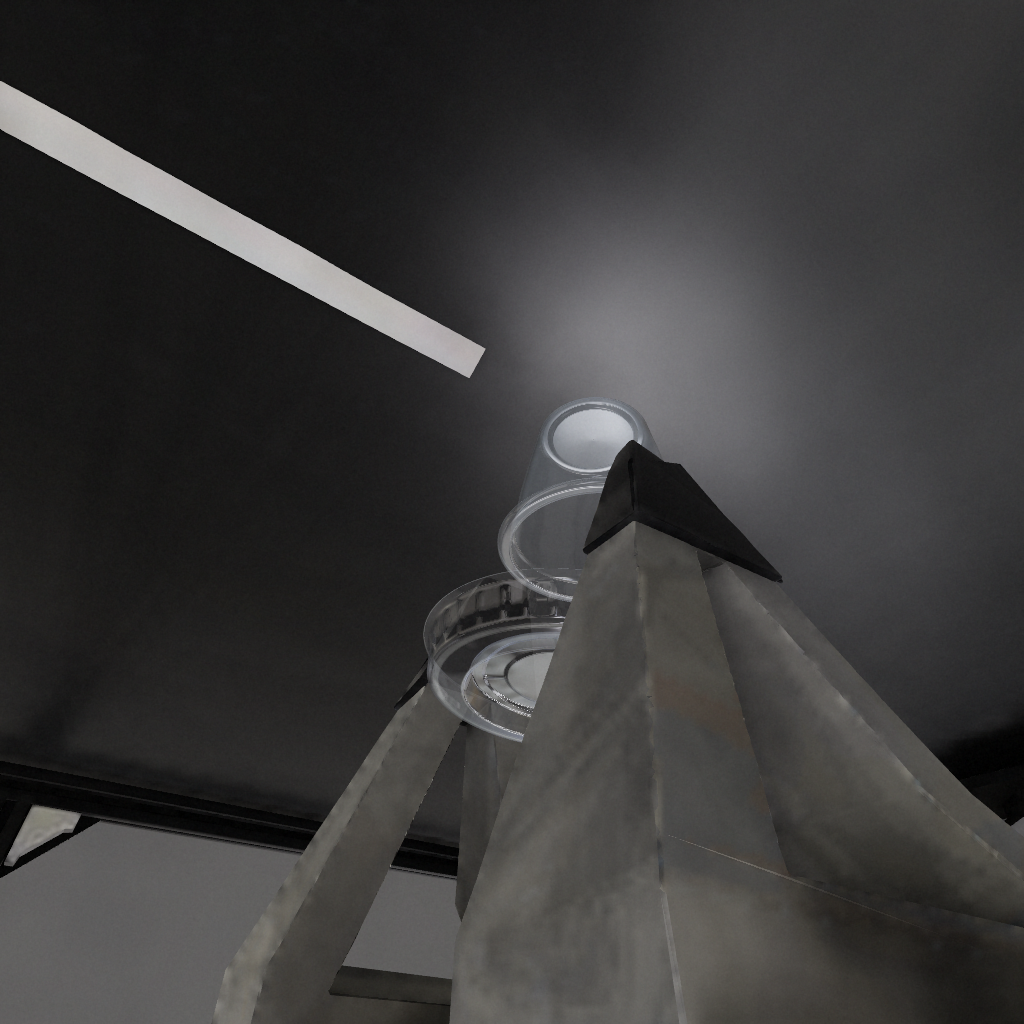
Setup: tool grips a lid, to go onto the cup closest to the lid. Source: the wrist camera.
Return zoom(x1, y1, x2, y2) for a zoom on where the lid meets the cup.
zoom(300, 310, 860, 870)
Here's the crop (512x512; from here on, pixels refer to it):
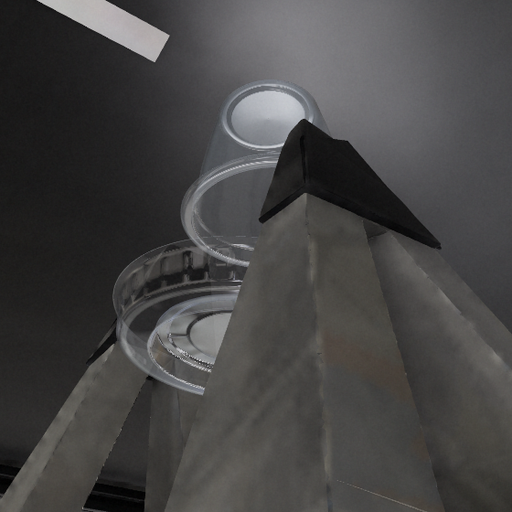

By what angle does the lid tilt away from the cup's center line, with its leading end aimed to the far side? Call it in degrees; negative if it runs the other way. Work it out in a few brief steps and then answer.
If it were straight, the lid would be seen about 63° from end-on
It's seen about 61° from end-on
Its tail end leans 63 - 61 = 2° to the near side, so its leading end points to the far side
Answer: +2

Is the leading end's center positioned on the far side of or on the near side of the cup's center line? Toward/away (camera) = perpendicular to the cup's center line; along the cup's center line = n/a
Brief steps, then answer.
Leading end at [242, 315], cup at [273, 221]
Gap along the axis ≈ 31.9 mm
Pushed straight on, it lands at [241, 179]
Its miss has a component of 42.5 px to the near side
Scale that way ≈ 2.76 px/mm
Offset = 42.5 / 2.76 = 15.4 mm
Answer: near side

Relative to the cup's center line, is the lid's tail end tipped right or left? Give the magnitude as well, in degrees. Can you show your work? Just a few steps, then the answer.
Leading end at [242, 315]
10 mm back along its center line: [239, 368]
If it were straight, that would be at [243, 369]
The difference has a component of 3.2 px left
At about 5.95 px/mm, that's 3.2 / 5.95 = 0.5 mm
Its tail end leans asin(0.5 / 10) = 3° that way, so its leading end points right
Answer: left, 3°
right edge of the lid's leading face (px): [379, 320]
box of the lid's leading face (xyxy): [113, 235, 378, 372]
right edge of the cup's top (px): [369, 219]
